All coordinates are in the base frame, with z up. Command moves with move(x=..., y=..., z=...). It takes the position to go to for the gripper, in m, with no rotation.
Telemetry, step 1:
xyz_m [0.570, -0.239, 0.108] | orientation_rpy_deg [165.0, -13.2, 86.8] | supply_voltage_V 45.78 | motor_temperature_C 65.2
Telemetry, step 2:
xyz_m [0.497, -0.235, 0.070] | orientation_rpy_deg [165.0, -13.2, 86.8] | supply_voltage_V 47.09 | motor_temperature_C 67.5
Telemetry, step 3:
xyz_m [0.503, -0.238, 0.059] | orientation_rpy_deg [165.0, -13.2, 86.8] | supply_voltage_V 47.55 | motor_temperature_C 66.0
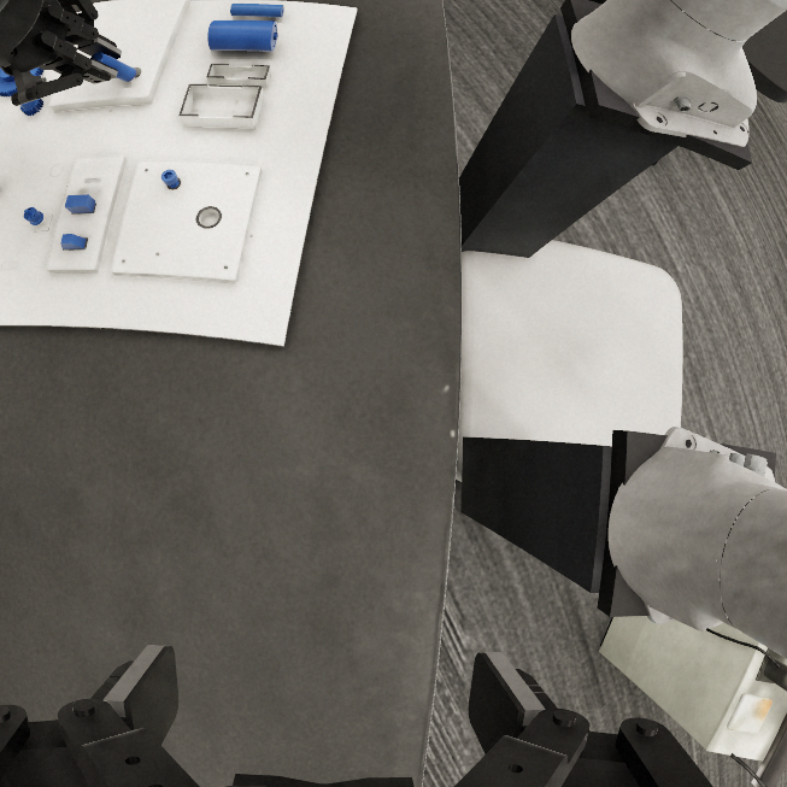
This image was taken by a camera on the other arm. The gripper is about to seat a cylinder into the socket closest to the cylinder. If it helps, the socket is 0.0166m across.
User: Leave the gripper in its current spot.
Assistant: move(x=0.503, y=-0.238, z=0.059)

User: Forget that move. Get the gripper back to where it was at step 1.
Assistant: move(x=0.570, y=-0.239, z=0.108)
